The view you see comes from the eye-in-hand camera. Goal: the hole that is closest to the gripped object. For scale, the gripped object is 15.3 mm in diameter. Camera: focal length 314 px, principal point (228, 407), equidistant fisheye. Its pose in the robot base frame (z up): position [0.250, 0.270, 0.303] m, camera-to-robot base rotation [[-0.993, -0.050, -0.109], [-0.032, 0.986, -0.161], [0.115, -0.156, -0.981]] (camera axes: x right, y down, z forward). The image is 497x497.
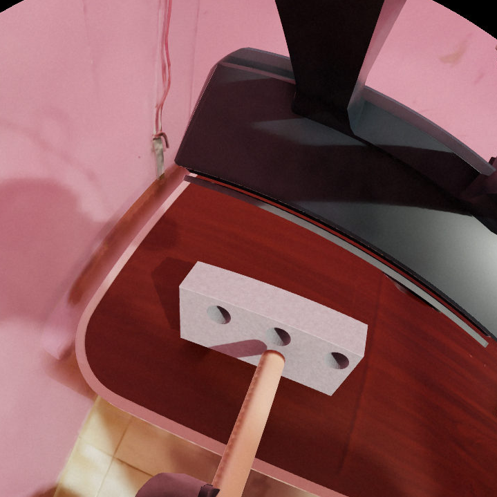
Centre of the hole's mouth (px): (278, 336)
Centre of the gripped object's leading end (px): (273, 358)
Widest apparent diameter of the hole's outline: 27 px
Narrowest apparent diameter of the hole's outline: 17 px
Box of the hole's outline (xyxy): [265, 327, 290, 345]
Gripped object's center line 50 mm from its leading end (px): (250, 424)
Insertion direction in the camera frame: [0.36, -0.83, 0.43]
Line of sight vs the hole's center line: 50°

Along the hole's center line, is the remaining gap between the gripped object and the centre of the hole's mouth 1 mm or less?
No
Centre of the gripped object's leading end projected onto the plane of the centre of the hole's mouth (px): (279, 342)

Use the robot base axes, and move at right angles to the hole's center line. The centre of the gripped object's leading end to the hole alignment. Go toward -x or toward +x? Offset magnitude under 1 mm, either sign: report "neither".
+x

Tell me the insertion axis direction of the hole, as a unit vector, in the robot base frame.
[-0.36, -0.90, -0.25]

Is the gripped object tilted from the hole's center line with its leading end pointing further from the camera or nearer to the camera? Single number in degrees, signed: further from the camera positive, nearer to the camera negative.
6

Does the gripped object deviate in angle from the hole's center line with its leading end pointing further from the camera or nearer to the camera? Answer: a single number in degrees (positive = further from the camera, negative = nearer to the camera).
6

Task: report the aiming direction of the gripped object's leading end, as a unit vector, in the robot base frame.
[-0.34, -0.87, -0.34]

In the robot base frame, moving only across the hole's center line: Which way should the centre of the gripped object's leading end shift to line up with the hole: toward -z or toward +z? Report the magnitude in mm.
+z, 4.5 mm

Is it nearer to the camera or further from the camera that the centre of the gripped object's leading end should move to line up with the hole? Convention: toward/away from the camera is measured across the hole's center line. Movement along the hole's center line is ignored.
Nearer
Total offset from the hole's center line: 5.3 mm
